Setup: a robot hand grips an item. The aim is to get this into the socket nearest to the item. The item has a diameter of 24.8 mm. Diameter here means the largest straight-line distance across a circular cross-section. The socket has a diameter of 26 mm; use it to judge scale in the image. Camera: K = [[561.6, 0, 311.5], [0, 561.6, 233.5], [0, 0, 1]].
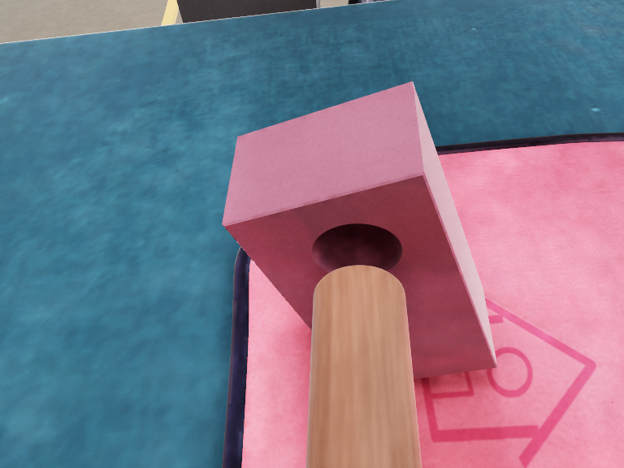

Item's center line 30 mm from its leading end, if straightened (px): (360, 394)
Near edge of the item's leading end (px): (358, 261)
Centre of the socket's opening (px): (356, 252)
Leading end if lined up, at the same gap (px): (357, 288)
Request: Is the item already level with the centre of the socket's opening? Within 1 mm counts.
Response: No
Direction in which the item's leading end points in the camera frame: [0.04, -0.72, 0.69]
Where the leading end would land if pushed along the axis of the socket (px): (358, 253)
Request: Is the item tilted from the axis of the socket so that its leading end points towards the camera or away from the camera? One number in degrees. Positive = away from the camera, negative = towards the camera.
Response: 4.6
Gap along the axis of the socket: 12.4 mm
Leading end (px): (358, 289)
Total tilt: 4.6°
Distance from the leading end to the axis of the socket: 0.7 mm
